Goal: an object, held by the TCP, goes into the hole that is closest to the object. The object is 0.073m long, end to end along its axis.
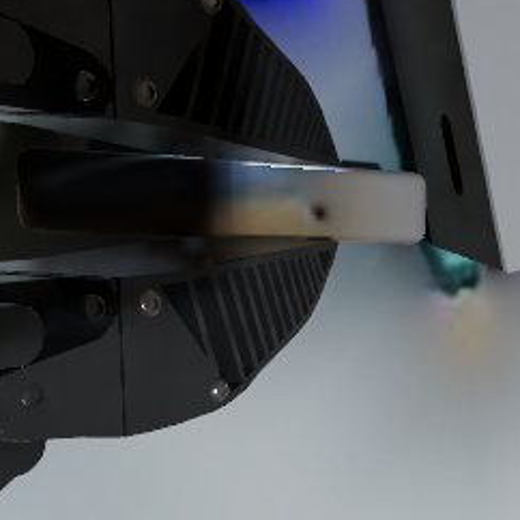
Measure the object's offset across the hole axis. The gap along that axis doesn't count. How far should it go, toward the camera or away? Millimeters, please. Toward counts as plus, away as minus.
+5.6 mm

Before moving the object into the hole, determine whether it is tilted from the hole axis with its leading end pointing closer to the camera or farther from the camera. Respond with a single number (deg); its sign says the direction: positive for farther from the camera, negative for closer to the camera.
6

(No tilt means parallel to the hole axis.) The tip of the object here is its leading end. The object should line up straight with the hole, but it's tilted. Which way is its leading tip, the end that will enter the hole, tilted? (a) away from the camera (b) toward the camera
a

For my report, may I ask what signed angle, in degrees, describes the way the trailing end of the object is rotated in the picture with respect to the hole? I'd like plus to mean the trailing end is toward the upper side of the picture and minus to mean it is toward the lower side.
+13°

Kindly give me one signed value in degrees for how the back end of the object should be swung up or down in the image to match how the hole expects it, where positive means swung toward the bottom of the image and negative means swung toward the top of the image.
+13°

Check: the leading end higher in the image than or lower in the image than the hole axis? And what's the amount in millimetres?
Lower, 10.2 mm

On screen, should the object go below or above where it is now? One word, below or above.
above

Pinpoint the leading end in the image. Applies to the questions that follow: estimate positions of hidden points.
(424,208)

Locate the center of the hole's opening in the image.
(451,155)

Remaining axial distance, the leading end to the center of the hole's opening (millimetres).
7.1 mm

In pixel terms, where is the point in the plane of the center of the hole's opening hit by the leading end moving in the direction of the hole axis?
(456,203)

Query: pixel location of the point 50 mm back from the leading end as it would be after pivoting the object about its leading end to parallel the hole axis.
(172,253)
